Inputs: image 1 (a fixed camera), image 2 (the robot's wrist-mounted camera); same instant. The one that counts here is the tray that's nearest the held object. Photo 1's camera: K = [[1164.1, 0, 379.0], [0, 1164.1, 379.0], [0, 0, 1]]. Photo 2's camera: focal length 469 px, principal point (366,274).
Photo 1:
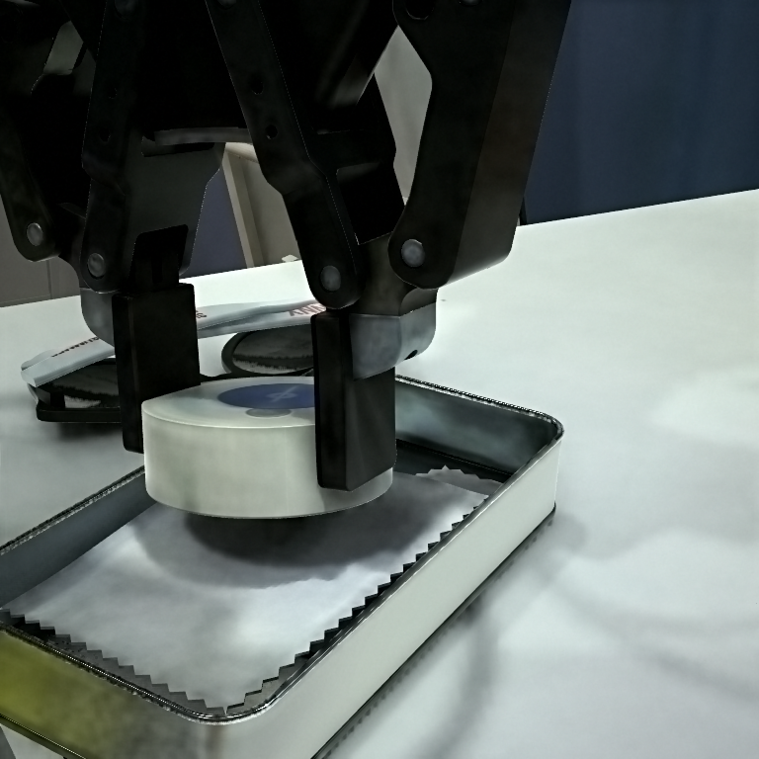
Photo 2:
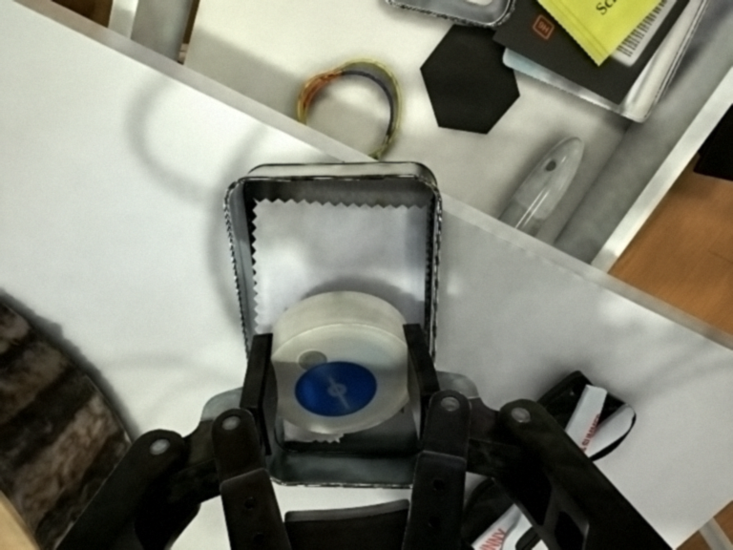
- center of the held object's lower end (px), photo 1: (270,483)
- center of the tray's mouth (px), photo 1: (297,493)
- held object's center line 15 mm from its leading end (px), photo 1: (268,419)
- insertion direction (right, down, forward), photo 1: [-0.03, 0.92, 0.40]
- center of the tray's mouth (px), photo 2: (339,356)
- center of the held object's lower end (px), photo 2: (339,346)
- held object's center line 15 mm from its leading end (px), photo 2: (342,374)
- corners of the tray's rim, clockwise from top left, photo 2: (223,180), (439,178), (426,488), (267,483)
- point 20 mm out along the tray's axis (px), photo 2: (333,386)
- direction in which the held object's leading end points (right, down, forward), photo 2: [-0.10, -0.55, 0.83]
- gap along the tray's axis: 6.4 mm
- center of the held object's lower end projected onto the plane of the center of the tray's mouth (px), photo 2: (341,338)
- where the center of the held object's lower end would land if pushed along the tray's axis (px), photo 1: (270,507)

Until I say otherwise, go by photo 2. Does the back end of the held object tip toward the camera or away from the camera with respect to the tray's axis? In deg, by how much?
8° away

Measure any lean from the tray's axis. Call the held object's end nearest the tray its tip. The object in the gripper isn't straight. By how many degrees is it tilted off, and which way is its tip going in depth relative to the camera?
8°, tip toward the camera

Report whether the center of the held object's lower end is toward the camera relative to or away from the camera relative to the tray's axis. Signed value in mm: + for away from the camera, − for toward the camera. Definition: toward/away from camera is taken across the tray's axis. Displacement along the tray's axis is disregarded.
-9.0

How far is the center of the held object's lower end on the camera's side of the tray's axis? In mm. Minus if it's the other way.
9.0
